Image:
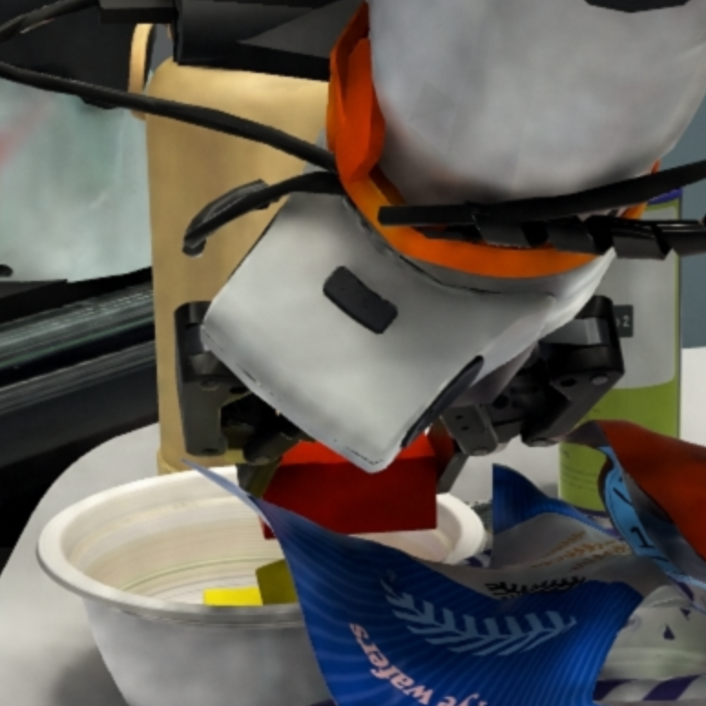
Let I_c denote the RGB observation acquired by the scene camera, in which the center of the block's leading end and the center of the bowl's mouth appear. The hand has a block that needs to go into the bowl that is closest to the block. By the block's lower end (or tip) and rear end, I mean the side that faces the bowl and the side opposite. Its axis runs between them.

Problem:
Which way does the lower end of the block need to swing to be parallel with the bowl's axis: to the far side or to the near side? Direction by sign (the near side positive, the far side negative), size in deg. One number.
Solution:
0

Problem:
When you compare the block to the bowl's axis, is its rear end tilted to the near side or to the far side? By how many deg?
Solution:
0°

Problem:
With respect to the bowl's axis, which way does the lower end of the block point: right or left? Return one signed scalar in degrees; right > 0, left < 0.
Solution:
0

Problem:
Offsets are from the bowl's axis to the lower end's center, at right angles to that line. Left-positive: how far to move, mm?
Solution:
29.5 mm

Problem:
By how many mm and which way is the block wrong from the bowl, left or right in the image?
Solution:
29.5 mm right

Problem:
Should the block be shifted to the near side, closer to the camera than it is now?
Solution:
No

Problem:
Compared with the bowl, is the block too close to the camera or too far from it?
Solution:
Too close
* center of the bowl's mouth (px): [260, 533]
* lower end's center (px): [345, 521]
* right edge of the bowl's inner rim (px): [461, 527]
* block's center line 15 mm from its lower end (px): [345, 479]
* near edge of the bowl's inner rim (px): [260, 604]
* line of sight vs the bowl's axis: 71°
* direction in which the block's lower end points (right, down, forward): [0.03, 0.97, 0.26]
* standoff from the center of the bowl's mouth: 10.2 mm
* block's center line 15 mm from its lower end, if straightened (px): [344, 479]
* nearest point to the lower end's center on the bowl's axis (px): [259, 505]
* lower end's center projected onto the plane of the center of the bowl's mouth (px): [346, 549]
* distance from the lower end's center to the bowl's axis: 35.2 mm
